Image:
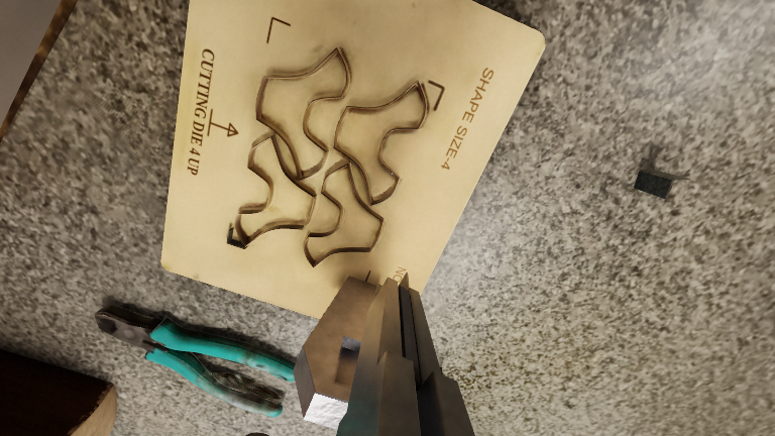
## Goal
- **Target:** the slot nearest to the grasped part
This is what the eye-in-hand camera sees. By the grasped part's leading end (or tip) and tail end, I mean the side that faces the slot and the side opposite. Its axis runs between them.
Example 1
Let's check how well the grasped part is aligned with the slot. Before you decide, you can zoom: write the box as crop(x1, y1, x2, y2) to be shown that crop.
crop(290, 266, 460, 436)
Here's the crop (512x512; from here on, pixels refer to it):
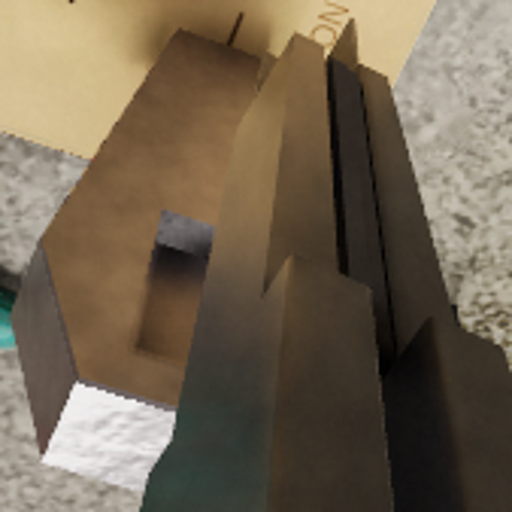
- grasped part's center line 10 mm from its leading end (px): [321, 43]
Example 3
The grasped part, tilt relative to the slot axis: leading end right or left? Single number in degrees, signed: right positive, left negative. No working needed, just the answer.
-5
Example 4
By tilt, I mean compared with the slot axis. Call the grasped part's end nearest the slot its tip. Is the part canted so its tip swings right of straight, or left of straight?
Left
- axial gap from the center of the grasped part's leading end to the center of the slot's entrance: 0.0371 m
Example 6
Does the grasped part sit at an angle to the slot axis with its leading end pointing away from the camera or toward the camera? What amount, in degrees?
toward, 12 deg
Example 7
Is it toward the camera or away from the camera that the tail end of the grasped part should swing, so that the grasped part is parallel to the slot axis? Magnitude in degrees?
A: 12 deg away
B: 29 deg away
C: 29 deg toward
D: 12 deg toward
D
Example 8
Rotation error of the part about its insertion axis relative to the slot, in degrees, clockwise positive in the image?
+6
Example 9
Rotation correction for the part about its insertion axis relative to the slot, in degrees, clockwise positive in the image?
-6
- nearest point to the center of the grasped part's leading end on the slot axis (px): [269, 94]
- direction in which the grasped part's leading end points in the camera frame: [-0.49, 0.86, 0.15]
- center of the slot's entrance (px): [181, 283]
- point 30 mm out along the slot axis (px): [250, 133]
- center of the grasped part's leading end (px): [285, 104]
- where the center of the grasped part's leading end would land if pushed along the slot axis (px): [196, 293]
